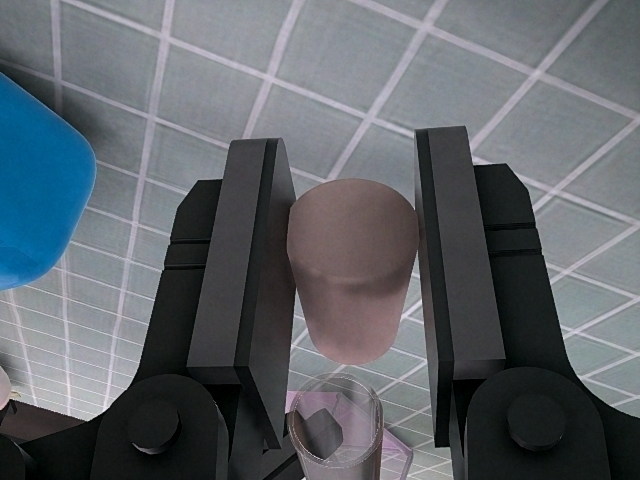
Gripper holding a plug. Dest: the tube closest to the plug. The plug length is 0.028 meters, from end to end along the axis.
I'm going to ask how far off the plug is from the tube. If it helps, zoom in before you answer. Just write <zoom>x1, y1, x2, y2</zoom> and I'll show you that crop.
<zoom>170, 110, 540, 480</zoom>
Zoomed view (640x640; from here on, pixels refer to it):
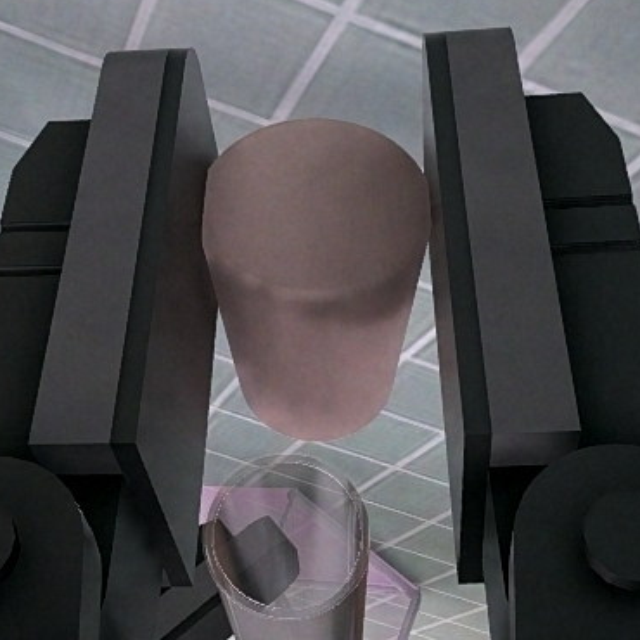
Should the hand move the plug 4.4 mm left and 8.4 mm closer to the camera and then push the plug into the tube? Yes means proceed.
No. Swing the plug's rear end 7° closer to the camera, pivoting on its leading end. Then make that move, and guide it straight in.
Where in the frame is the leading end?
(316, 375)
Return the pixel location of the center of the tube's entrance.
(286, 531)
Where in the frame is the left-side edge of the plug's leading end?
(238, 381)
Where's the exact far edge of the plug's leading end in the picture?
(310, 312)
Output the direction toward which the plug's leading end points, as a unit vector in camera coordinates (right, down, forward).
[0.05, 0.63, 0.78]
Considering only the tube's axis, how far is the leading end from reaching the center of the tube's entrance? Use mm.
23.7 mm
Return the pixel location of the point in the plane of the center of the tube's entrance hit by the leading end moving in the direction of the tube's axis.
(319, 458)
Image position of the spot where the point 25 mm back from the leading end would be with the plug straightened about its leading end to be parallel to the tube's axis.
(311, 251)
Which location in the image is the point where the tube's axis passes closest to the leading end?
(277, 458)
